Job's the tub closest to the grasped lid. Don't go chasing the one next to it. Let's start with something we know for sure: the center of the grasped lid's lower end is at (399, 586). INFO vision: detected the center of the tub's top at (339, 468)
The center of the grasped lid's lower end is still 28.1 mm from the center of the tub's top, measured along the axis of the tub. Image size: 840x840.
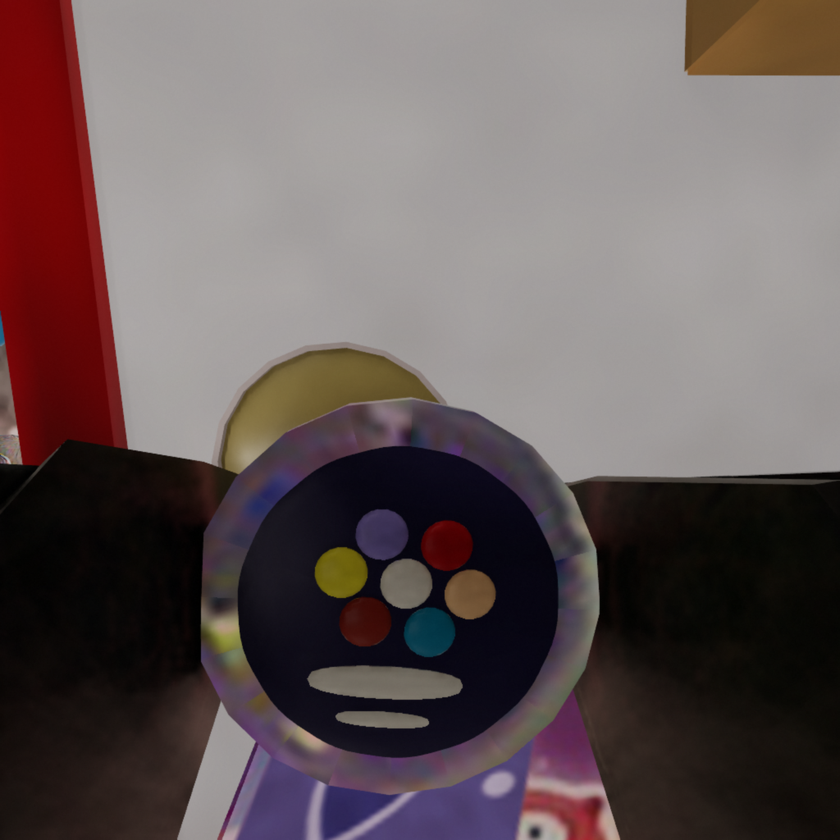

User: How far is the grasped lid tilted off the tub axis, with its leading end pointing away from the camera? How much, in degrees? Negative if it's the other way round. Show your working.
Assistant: Leading end at (399, 586)
10 mm back along its center line: (402, 624)
If it were straight, that would be at (402, 627)
The difference has a component of 3.2 px towards the camera
At about 8.81 px/mm, that's 3.2 / 8.81 = 0.4 mm
Its back end leans asin(0.4 / 10) = 2° that way, so its leading end points away from the camera
Answer: 2
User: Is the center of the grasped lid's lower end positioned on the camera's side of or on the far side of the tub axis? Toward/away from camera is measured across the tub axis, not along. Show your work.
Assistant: Leading end at (399, 586), tub at (339, 468)
Gap along the axis ≈ 28.1 mm
Pushed straight on, it lands at (396, 518)
Its miss has a component of 42.7 px away from the camera
Scale that way ≈ 5.52 px/mm
Offset = 42.7 / 5.52 = 7.7 mm
Answer: Far side
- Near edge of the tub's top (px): (350, 388)
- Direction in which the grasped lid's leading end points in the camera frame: [-0.06, -0.09, 0.99]
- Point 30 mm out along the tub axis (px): (317, 522)
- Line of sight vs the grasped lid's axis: 23°
